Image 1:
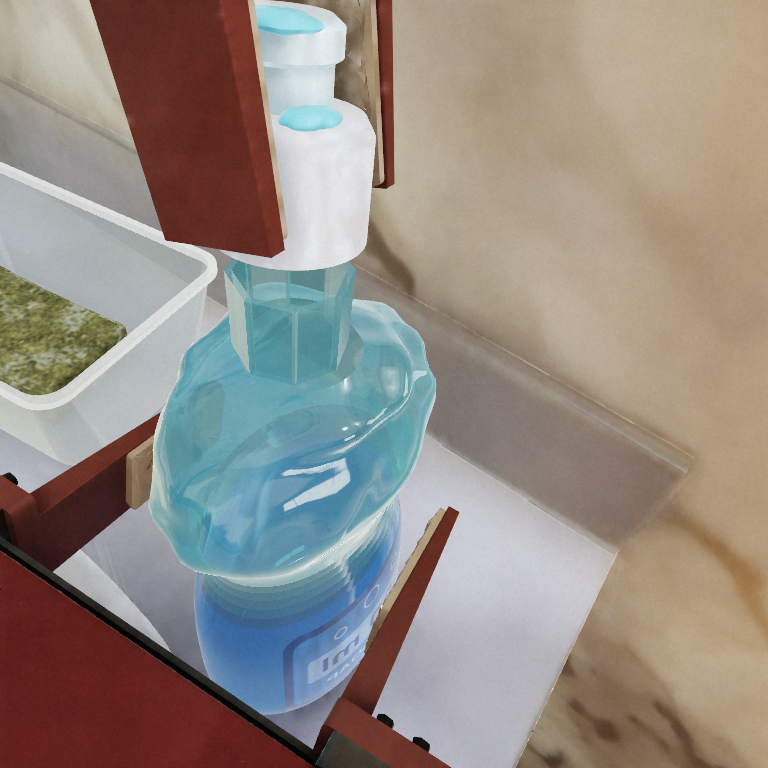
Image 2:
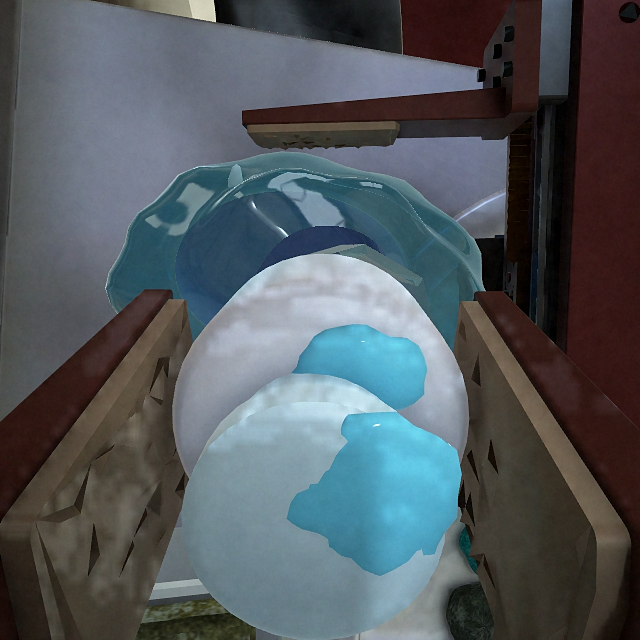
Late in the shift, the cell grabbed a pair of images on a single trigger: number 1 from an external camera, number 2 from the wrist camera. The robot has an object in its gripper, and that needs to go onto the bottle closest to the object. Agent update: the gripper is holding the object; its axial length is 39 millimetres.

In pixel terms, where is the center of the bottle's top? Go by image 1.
[291, 269]
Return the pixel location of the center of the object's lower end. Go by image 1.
[289, 232]
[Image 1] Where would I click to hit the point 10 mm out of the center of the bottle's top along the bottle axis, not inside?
[291, 226]
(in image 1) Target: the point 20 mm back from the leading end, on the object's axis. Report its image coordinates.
[290, 128]
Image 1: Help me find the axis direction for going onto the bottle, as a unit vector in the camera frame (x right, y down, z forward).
[-0.12, 0.65, 0.75]
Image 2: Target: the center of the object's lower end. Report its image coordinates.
[322, 366]
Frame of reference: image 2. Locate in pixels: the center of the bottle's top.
[353, 333]
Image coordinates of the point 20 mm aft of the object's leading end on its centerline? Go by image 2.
[319, 423]
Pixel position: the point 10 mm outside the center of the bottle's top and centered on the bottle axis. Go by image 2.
[368, 345]
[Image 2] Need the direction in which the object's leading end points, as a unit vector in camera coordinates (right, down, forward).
[0.02, -0.21, 0.98]
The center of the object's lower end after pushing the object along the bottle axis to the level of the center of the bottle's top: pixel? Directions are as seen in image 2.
[318, 360]
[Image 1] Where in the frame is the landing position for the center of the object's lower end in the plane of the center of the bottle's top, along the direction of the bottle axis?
[289, 249]
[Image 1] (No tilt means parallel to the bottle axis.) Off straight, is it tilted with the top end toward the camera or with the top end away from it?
Top away
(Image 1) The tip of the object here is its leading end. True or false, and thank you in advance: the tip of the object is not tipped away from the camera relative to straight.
True
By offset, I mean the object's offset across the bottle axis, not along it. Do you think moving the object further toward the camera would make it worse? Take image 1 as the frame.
No
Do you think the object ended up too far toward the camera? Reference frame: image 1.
No
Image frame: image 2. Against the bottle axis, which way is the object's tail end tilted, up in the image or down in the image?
down
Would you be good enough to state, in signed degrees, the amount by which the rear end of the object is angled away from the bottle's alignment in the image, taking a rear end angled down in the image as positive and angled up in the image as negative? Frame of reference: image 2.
+5°
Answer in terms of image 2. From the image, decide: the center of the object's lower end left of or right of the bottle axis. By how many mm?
5 mm left
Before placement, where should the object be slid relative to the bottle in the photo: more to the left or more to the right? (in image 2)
It should be slid more to the right.
